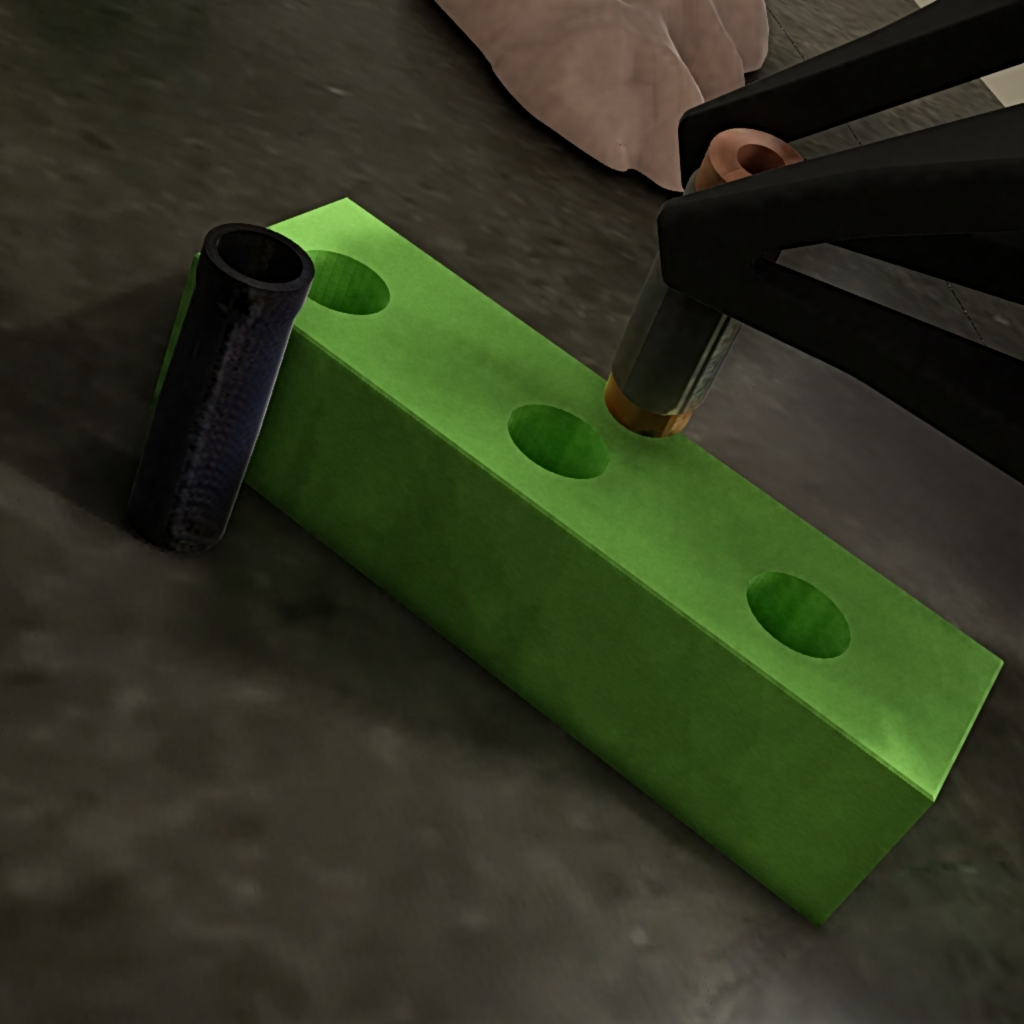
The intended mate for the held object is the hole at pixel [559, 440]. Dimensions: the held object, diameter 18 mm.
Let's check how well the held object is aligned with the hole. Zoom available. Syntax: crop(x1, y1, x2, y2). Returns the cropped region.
crop(400, 190, 750, 540)
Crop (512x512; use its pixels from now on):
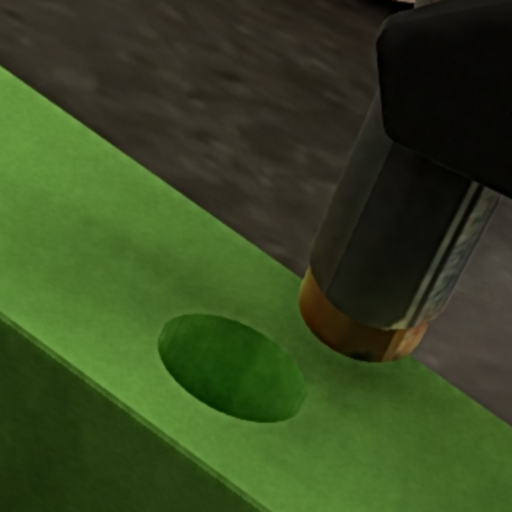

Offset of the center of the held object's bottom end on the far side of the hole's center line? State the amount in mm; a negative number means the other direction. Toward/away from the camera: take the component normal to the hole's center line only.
15.3

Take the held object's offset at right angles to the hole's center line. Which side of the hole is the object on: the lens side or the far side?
the far side

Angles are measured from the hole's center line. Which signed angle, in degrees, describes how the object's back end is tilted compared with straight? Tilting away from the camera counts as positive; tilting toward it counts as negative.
-14.8°

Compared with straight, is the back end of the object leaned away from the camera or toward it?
Toward the camera

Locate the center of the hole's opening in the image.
[232, 367]

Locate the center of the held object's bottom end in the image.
[360, 313]

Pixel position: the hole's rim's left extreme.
[161, 328]

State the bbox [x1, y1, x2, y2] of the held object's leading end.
[297, 264, 422, 365]

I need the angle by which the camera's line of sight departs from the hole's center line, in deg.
56.8 degrees

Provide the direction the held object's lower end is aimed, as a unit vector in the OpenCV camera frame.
[-0.23, 0.58, 0.78]

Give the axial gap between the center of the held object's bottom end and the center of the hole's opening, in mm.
6.0 mm

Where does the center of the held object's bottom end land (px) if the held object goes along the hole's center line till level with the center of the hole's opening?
[340, 349]

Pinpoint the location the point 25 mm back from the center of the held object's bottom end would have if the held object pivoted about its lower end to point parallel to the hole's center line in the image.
[449, 153]

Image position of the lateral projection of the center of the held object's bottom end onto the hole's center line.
[252, 329]

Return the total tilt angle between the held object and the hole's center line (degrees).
15.1 degrees
